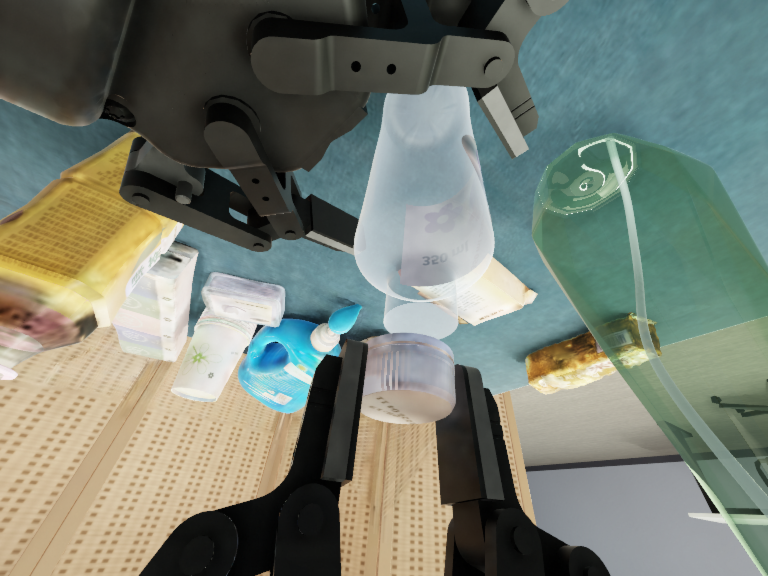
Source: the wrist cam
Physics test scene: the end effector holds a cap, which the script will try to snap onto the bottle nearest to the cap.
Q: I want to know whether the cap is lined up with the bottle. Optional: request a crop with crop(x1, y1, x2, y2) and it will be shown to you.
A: crop(350, 240, 520, 410)
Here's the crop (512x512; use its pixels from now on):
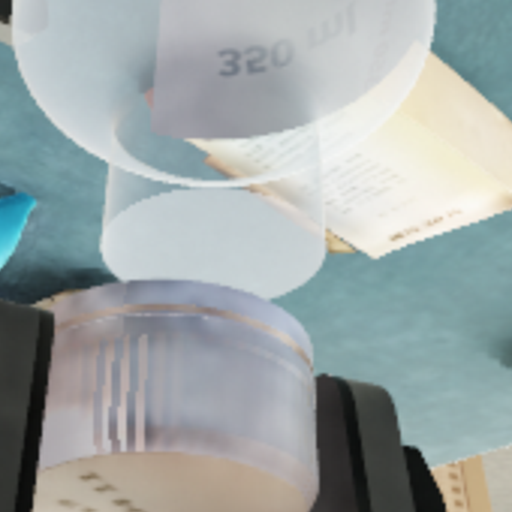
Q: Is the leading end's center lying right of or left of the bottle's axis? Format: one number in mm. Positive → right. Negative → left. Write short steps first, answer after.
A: Leading end at [166, 355], bottle at [211, 252]
Gap along the axis ≈ 8.0 mm
Pushed straight on, it lands at [168, 294]
Its miss has a component of 42.7 px left
Scale that way ≈ 8.58 px/mm
Offset = 42.7 / 8.58 = 5.0 mm
=> -5.0
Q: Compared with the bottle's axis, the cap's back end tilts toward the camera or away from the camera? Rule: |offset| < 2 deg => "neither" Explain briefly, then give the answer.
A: If it were straight, the cap would be seen about 65° from end-on
It's seen about 62° from end-on
Its back end leans 65 - 62 = 3° toward the camera, so its leading end points away from the camera
=> toward
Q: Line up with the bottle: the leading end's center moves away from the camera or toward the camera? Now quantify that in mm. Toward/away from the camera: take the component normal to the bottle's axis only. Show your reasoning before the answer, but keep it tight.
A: Leading end at [166, 355], bottle at [211, 252]
Gap along the axis ≈ 8.0 mm
Pushed straight on, it lands at [168, 294]
Its miss has a component of 43.1 px away from the camera
Scale that way ≈ 4.36 px/mm
Offset = 43.1 / 4.36 = 9.9 mm
=> 9.9 mm toward
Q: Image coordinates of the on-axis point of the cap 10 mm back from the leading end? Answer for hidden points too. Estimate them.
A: [166, 439]
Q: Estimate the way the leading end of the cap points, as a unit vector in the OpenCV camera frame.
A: [0.06, -0.75, 0.66]
